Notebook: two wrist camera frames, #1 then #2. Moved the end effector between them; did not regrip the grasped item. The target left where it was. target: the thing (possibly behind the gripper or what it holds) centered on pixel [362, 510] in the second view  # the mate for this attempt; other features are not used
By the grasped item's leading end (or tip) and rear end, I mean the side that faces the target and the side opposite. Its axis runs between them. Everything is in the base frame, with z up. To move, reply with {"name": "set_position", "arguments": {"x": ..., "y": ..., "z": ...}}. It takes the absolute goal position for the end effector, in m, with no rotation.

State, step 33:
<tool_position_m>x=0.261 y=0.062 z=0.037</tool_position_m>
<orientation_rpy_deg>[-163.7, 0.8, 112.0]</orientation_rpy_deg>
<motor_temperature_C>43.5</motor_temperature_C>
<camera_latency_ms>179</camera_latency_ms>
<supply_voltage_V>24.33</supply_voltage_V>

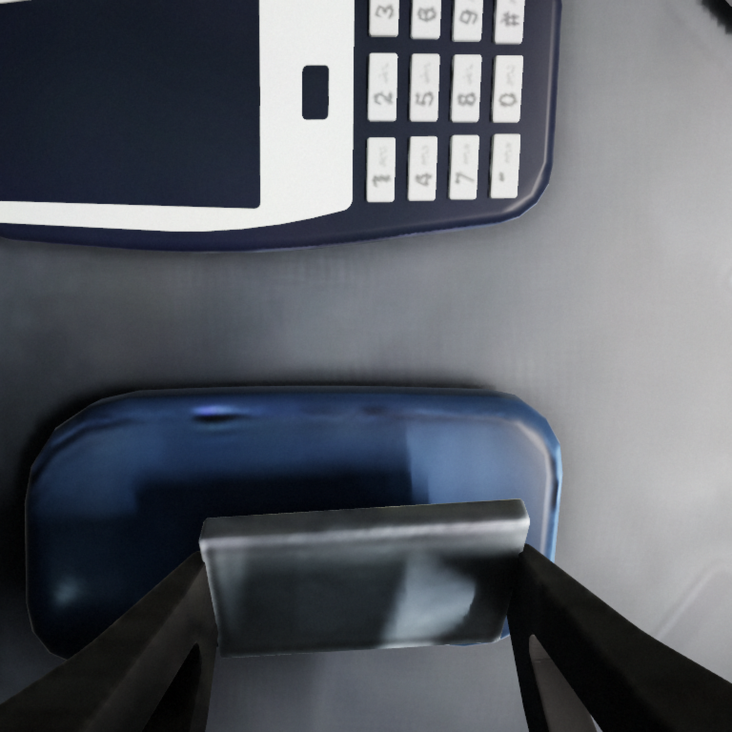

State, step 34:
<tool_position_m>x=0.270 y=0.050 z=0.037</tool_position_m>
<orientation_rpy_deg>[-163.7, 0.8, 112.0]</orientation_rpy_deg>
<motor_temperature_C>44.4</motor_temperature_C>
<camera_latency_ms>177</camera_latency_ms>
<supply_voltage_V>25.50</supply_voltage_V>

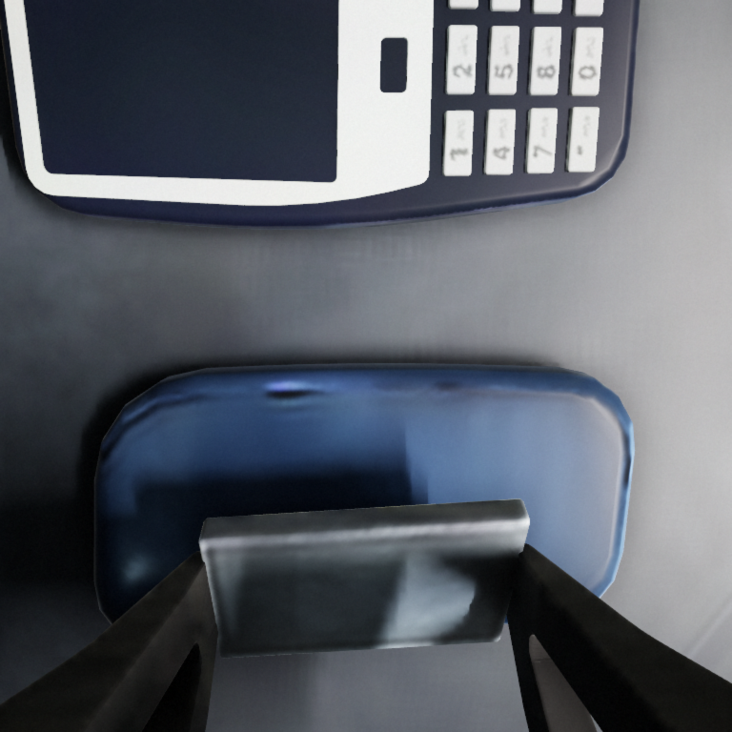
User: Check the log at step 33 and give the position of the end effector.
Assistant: x=0.261 y=0.062 z=0.037
